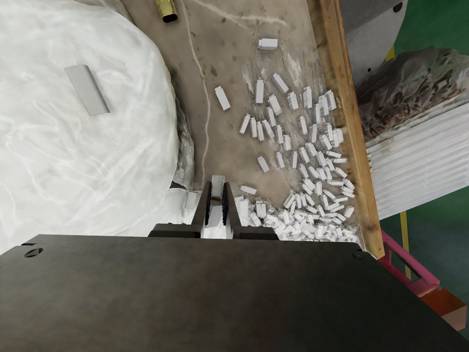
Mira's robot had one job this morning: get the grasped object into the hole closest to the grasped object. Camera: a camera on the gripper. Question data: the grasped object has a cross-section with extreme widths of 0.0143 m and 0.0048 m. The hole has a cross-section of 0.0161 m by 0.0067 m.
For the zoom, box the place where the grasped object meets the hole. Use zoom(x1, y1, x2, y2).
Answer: zoom(160, 130, 260, 230)
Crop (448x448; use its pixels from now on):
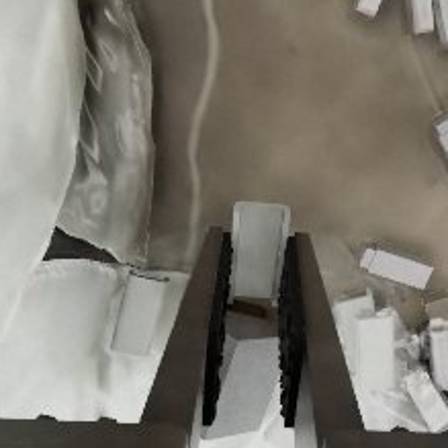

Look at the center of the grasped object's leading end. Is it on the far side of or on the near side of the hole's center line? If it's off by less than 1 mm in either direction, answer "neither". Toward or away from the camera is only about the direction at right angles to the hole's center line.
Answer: near side

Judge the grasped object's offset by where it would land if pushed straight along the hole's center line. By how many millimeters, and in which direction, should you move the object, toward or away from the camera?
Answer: 2 mm away from the camera

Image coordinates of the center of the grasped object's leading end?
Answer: x=252, y=299

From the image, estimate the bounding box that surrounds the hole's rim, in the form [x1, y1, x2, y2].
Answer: [211, 296, 266, 319]

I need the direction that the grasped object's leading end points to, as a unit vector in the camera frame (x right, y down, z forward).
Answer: [-0.15, 0.81, 0.57]

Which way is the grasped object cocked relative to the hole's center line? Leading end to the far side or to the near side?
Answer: far side

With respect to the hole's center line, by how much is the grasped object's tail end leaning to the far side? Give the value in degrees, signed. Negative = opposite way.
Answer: -17.0

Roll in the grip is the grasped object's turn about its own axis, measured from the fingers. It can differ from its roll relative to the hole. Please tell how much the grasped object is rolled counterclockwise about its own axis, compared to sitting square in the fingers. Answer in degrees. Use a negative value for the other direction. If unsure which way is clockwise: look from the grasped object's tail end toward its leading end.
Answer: 0.0

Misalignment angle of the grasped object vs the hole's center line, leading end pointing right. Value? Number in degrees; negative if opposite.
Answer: +9.5

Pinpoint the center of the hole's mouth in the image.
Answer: x=239, y=306

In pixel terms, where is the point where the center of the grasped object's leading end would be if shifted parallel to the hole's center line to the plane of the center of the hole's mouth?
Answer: x=247, y=313

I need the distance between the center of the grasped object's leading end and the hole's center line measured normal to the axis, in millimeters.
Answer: 4
